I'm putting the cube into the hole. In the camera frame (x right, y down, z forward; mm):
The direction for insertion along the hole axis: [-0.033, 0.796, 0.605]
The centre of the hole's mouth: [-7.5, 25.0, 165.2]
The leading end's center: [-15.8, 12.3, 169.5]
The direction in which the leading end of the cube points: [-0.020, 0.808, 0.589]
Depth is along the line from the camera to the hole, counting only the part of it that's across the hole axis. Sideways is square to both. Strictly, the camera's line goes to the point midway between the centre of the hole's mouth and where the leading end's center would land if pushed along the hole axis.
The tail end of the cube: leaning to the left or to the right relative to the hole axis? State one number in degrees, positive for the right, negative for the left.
-0.7

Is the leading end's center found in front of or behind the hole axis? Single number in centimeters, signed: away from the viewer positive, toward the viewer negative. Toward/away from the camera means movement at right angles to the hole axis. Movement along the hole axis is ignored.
+1.2

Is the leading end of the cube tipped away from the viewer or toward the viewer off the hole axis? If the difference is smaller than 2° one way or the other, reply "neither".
neither

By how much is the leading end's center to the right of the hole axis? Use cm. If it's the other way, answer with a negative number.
-0.8
